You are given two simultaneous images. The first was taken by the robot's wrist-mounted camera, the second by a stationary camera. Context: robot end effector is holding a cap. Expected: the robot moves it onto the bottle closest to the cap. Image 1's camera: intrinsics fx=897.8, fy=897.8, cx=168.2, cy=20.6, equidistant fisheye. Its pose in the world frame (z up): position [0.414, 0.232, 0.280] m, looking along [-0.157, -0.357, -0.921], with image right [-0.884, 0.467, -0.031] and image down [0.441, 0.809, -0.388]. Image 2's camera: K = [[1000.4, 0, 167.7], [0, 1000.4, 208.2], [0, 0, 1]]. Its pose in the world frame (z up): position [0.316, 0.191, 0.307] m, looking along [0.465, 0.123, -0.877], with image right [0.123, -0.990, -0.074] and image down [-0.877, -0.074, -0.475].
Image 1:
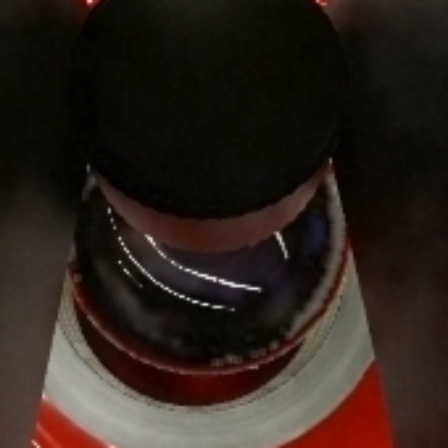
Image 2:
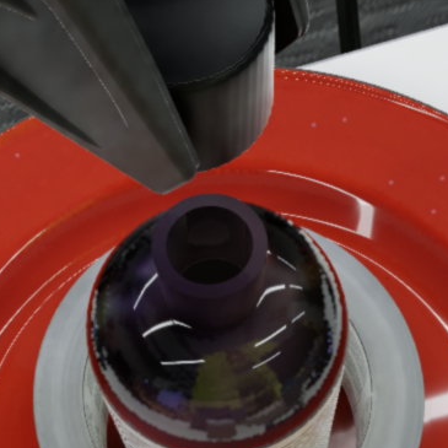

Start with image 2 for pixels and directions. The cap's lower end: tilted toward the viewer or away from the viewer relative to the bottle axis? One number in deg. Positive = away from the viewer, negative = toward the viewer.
0
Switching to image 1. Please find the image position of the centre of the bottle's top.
(207, 194)
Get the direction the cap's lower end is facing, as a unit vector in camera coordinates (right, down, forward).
[0.04, 0.39, 0.92]
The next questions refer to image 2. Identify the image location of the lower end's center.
(183, 99)
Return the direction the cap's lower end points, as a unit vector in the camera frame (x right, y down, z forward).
[0.06, 0.48, 0.87]
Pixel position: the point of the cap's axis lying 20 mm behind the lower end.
(176, 12)
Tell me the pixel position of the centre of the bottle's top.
(209, 244)
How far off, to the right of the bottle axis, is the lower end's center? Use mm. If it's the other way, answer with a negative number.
-1.9
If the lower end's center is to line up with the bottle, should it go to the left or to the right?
right
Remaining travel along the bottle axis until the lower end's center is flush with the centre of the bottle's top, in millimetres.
45.6 mm
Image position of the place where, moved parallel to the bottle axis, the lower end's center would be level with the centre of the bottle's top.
(198, 236)
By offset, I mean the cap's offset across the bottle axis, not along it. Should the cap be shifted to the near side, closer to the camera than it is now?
Yes
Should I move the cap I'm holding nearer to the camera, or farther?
I should move it nearer.
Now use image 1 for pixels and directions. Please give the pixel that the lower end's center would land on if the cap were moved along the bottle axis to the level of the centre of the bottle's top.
(205, 211)
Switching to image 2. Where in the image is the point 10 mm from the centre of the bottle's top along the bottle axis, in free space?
(207, 219)
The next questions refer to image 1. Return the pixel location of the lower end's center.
(209, 135)
